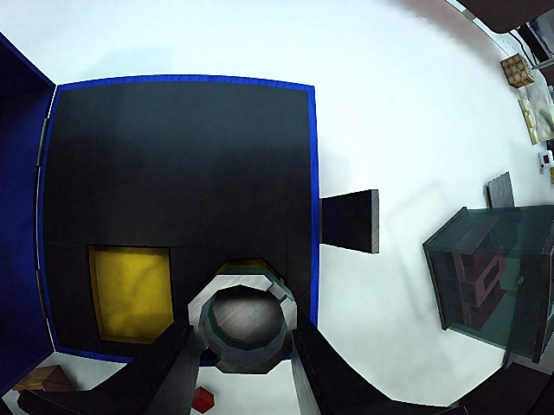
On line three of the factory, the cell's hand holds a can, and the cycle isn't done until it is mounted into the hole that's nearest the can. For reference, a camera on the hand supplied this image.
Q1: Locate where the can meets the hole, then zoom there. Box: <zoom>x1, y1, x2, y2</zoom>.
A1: <zoom>180, 210, 320, 350</zoom>
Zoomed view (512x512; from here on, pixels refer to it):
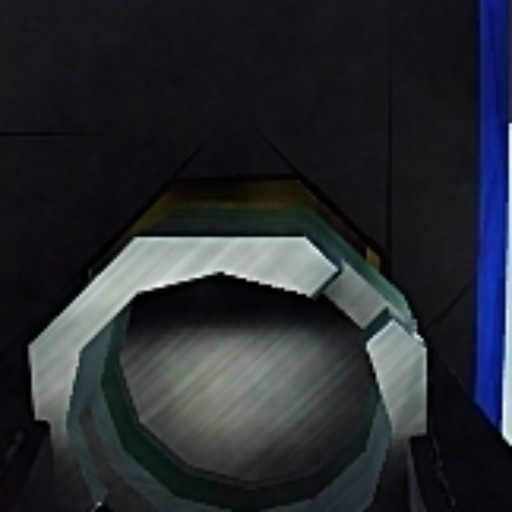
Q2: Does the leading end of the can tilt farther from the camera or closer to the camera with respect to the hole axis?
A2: Farther
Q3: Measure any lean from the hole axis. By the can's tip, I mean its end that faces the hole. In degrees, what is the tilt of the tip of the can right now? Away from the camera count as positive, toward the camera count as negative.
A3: +9°
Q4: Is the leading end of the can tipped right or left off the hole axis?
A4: Right
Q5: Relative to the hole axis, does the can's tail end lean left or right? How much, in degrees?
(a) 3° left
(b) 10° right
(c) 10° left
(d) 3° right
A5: c
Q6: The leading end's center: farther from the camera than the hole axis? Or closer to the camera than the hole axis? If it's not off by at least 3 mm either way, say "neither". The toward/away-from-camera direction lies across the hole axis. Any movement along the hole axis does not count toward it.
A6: neither
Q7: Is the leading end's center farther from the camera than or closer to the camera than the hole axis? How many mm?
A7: Farther, 0.4 mm
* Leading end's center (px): (248, 358)
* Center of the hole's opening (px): (239, 328)
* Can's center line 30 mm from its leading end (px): (225, 431)
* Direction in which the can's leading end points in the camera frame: [-0.03, 0.14, 0.99]
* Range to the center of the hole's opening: 13.7 cm
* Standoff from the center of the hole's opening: 11.8 mm
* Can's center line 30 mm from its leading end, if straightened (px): (289, 453)
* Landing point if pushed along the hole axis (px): (237, 331)
